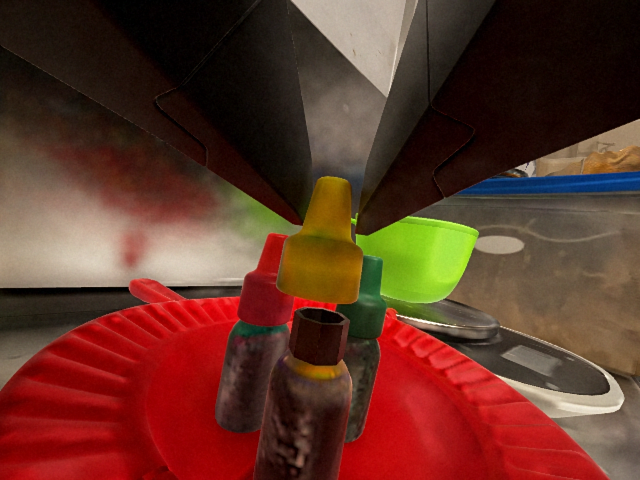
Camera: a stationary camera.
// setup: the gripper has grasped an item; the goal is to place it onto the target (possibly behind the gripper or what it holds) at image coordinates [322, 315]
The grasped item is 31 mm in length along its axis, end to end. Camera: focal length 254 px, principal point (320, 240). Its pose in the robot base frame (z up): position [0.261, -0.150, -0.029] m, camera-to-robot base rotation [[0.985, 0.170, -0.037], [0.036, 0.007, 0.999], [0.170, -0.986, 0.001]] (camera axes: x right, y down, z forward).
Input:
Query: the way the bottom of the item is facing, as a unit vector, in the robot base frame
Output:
[0.01, -0.04, -1.00]

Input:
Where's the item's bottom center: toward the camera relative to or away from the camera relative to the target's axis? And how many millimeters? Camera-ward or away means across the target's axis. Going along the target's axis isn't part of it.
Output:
toward, 9.5 mm

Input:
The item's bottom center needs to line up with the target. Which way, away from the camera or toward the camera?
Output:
away

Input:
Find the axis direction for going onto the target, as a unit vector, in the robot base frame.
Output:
[0.00, 0.00, -1.00]

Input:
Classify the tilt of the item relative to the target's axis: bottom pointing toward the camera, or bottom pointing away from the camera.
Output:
toward

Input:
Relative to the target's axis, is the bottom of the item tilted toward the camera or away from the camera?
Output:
toward
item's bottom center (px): (316, 294)
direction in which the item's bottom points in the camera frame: [-0.16, 0.99, -0.04]
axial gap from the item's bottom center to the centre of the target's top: 7.7 mm
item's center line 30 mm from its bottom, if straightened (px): (335, 181)
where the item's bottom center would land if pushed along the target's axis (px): (311, 323)
